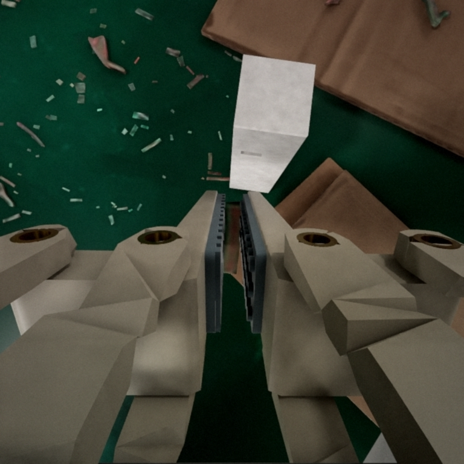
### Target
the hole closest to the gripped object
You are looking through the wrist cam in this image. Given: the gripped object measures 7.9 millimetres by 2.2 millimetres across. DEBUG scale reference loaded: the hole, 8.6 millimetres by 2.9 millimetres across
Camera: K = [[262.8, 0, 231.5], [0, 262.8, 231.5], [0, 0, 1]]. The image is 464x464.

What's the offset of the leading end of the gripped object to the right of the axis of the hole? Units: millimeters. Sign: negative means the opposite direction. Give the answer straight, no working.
-3.8
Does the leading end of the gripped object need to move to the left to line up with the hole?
no
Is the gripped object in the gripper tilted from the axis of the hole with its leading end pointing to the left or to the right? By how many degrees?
1° left
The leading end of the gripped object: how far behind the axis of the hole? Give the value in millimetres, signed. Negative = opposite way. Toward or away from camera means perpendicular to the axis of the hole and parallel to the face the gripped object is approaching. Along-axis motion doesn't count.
+3.1
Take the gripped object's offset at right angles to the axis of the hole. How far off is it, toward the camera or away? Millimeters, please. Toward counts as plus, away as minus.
-3.1 mm
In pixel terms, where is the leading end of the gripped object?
(235, 200)
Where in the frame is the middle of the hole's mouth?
(251, 153)
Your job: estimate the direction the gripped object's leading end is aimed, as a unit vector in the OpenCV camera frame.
[0.11, -0.99, 0.10]
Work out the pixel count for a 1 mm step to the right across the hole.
2.5
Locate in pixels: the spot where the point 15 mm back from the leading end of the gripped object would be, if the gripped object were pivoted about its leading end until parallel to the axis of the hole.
(231, 236)
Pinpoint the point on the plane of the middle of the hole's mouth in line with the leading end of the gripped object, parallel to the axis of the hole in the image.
(241, 155)
